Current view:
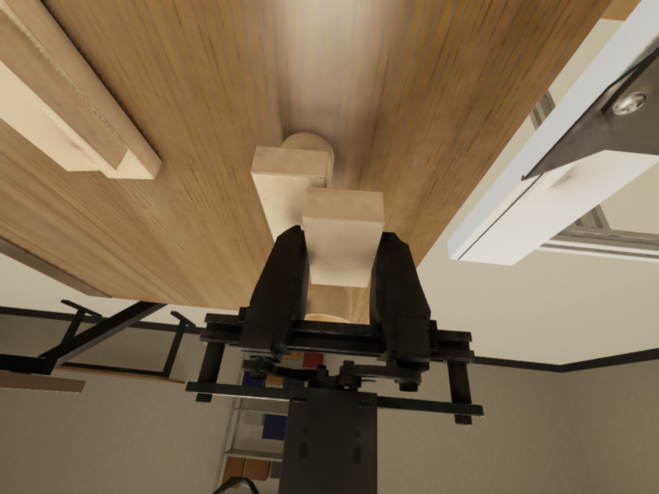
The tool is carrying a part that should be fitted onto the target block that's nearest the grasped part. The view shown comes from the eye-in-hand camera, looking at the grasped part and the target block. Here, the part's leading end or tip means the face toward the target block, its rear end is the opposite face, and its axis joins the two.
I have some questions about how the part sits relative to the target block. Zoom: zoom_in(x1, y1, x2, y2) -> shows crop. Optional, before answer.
zoom_in(240, 10, 570, 340)
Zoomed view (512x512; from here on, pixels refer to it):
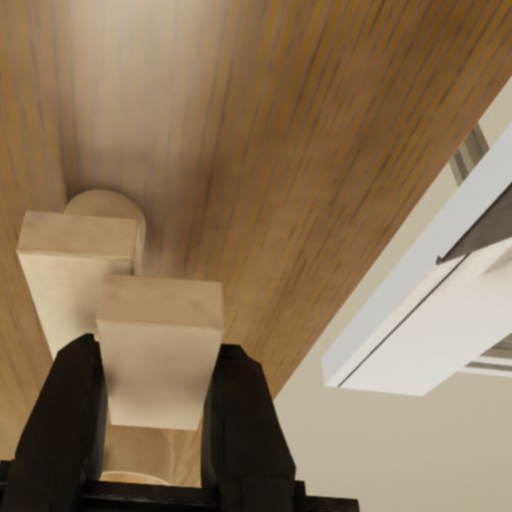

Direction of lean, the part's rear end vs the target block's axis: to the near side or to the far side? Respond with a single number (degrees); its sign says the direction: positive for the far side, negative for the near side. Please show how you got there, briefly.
Leading end at [158, 345]
10 mm back along its center line: [156, 373]
If it were straight, that would be at [156, 374]
The difference has a component of 0.3 px to the near side
At about 1.66 px/mm, that's 0.3 / 1.66 = 0.2 mm
Its rear end leans asin(0.2 / 10) = 1° that way, so its leading end points to the far side
Answer: -1

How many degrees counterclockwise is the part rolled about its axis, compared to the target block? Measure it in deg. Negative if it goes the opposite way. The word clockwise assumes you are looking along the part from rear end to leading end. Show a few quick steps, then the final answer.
Across its leading end, its midline runs from [110, 342] to [207, 348]
Matched to the target block, that would run from [110, 342] to [207, 347]
So it's rolled about 1° clockwise
Answer: -1

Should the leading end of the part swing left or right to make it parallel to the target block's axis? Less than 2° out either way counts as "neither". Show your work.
Leading end at [158, 345]
10 mm back along its center line: [156, 373]
If it were straight, that would be at [156, 374]
The difference has a component of 0.5 px right
At about 3.43 px/mm, that's 0.5 / 3.43 = 0.1 mm
Its rear end leans asin(0.1 / 10) = 1° that way, so its leading end points left
Answer: neither

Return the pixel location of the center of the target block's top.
[87, 324]

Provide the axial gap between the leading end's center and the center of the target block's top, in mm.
4.3

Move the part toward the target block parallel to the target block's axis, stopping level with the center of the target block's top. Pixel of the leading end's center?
[159, 333]
